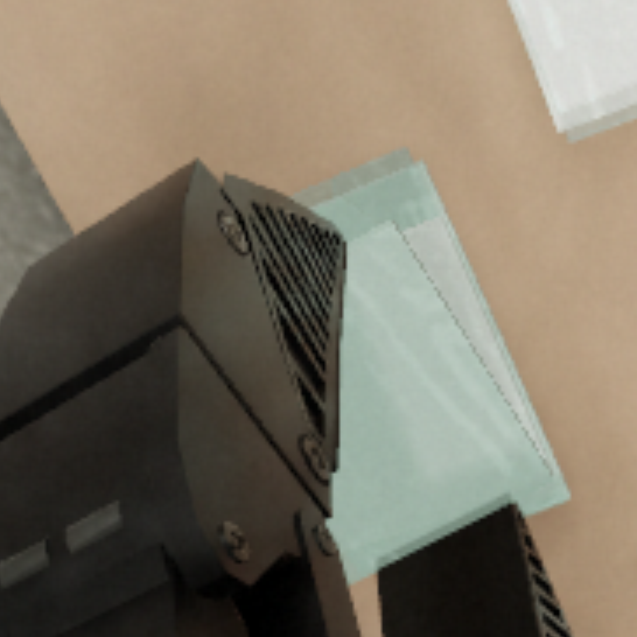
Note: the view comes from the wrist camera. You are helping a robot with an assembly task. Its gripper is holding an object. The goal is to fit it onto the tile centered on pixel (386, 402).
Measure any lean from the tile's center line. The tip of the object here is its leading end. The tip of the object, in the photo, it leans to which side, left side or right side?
left

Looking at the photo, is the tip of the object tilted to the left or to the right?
To the left.

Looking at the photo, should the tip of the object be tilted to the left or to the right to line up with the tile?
To the right.

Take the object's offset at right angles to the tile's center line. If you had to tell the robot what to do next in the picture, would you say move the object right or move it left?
I'd say move it right.

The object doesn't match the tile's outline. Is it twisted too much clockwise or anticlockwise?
anticlockwise

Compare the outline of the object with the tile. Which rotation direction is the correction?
Clockwise

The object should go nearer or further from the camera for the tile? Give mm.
Further, 5 mm.

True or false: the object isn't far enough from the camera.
True

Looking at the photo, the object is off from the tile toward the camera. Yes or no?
Yes
